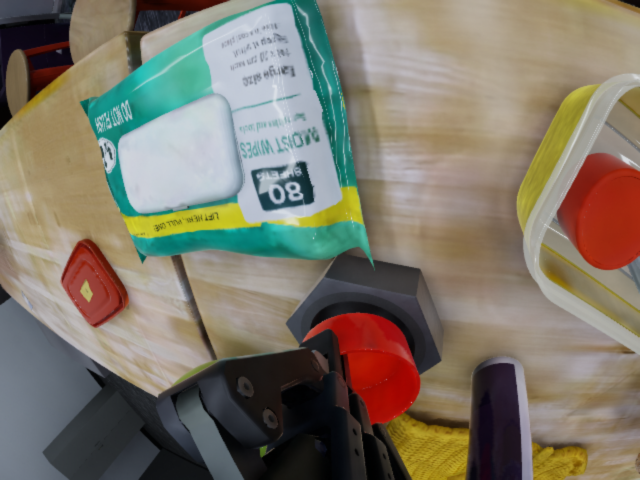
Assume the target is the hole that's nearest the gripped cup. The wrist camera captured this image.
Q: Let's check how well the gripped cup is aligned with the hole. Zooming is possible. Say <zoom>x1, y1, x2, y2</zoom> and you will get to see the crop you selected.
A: <zoom>240, 250, 450, 460</zoom>
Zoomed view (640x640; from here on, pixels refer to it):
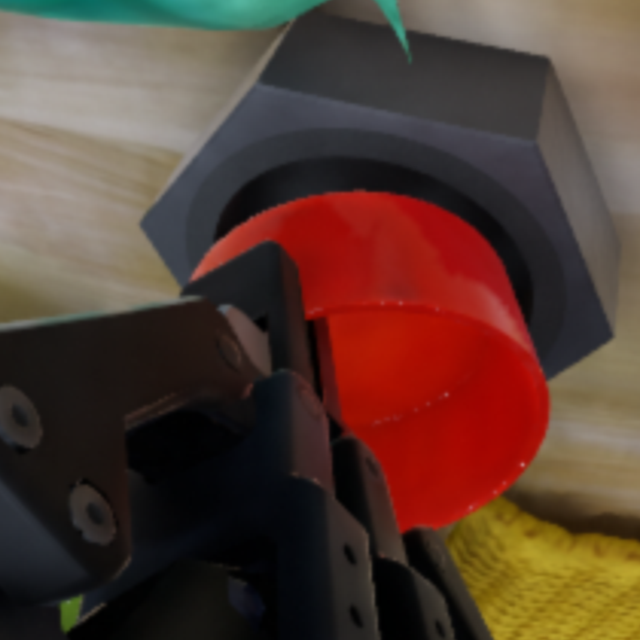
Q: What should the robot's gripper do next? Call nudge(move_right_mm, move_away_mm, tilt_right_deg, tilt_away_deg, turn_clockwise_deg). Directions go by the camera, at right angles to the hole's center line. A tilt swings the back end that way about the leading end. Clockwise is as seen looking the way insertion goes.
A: nudge(2.1, 8.5, -18, 9, 0)
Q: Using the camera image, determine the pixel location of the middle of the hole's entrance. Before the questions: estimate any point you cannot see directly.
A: [368, 287]
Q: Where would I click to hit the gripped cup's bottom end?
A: [346, 319]
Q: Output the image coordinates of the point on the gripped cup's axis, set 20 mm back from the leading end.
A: [353, 386]
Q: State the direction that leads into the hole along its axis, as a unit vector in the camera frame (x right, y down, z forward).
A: [0.34, -0.44, 0.83]
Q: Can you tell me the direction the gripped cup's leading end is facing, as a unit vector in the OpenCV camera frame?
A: [0.02, -0.38, 0.93]
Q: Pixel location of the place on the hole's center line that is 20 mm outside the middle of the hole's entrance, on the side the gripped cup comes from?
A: [345, 349]
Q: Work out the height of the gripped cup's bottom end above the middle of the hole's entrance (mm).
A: 19
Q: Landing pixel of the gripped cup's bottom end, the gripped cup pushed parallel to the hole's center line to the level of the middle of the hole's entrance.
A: [368, 260]
